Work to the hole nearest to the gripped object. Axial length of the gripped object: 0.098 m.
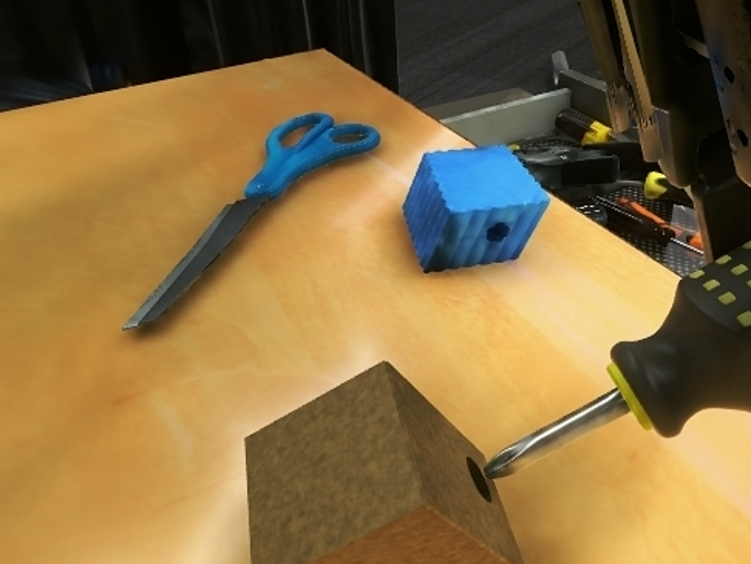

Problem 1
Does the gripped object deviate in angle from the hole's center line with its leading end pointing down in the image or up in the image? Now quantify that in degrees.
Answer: Down, 1°
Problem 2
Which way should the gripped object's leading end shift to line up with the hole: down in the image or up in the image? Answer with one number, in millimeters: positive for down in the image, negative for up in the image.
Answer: 0.5
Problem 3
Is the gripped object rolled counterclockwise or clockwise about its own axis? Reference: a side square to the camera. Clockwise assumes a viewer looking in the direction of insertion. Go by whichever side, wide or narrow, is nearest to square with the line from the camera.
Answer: Clockwise
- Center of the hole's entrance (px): (479, 479)
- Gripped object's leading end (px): (485, 474)
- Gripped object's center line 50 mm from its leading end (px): (677, 372)
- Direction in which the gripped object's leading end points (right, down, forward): [-0.85, 0.51, 0.17]
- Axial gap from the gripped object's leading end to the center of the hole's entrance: 2.2 mm
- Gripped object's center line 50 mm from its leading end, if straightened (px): (680, 376)
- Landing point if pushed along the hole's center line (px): (477, 478)
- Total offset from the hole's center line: 0.6 mm
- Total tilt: 1°
